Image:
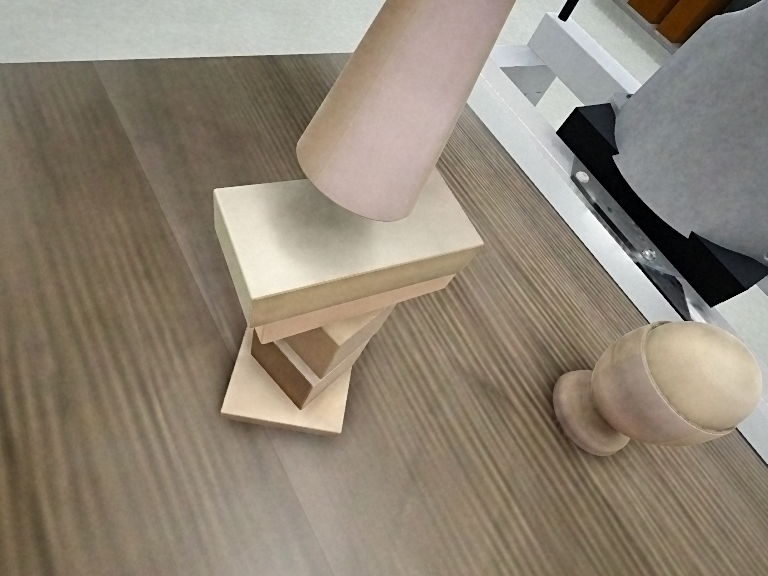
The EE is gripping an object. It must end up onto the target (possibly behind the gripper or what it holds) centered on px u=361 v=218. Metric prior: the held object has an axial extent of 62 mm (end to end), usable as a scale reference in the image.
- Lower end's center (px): (356,179)
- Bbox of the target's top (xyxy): [212, 163, 486, 299]
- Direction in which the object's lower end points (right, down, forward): [-0.41, 0.62, 0.67]
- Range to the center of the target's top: 10.1 cm
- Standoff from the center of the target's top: 20 mm
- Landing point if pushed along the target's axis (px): (333,244)
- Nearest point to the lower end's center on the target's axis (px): (388,152)
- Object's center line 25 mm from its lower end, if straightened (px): (402,46)
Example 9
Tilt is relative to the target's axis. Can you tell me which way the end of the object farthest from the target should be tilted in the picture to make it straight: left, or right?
Left
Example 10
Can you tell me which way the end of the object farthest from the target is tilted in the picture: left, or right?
Right
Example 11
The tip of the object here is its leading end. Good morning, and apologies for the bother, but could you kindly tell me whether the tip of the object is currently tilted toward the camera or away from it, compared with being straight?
Toward
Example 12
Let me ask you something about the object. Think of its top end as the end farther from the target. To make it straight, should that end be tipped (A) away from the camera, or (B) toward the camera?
B
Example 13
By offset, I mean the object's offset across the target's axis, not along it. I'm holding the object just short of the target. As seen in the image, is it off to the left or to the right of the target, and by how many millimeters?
To the left, 4 mm
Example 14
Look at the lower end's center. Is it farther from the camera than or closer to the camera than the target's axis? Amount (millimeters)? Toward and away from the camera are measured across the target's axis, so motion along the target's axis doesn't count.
Closer, 11 mm
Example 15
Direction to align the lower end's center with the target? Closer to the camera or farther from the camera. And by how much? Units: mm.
Farther, 11 mm
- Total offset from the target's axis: 11 mm
